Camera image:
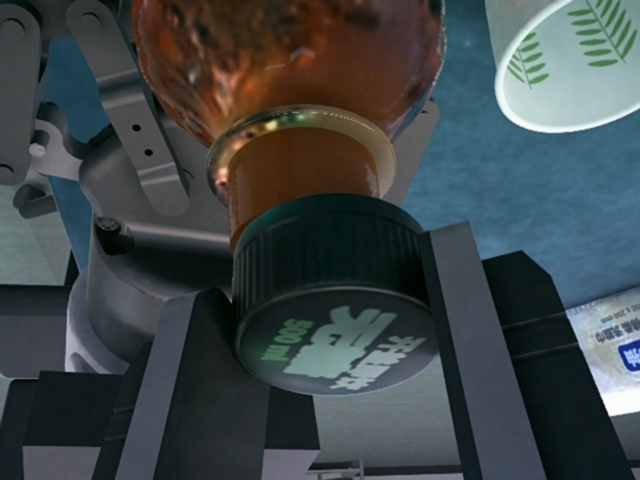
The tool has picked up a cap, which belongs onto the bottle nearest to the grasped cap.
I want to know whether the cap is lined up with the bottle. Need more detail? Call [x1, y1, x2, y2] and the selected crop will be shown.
[80, 80, 460, 460]
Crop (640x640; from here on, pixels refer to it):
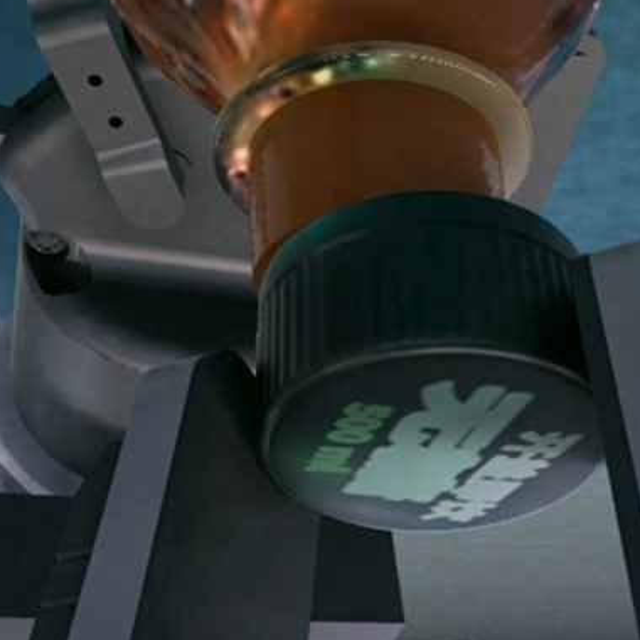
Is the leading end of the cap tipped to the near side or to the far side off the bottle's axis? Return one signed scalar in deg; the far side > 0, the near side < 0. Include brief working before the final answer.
Leading end at (425,305)
10 mm back along its center line: (430,394)
If it were straight, that would be at (432,404)
The difference has a component of 8.1 px to the near side
At about 4.57 px/mm, that's 8.1 / 4.57 = 1.8 mm
Its rear end leans asin(1.8 / 10) = 10° that way, so its leading end points to the far side
So: +10
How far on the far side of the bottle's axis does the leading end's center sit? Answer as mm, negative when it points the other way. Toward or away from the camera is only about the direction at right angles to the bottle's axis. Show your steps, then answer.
Leading end at (425,305), bottle at (384,282)
Gap along the axis ≈ 3.0 mm
Pushed straight on, it lands at (423,277)
Its miss has a component of 2.7 px to the near side
Scale that way ≈ 5.31 px/mm
Offset = 2.7 / 5.31 = 0.5 mm
So: -0.5
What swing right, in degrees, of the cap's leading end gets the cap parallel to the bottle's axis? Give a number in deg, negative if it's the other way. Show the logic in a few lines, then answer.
Leading end at (425,305)
10 mm back along its center line: (430,394)
If it were straight, that would be at (432,404)
The difference has a component of 2.1 px left
At about 11.42 px/mm, that's 2.1 / 11.42 = 0.2 mm
Its rear end leans asin(0.2 / 10) = 1° that way, so its leading end points right
So: -1
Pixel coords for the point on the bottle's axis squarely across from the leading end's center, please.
(385,310)
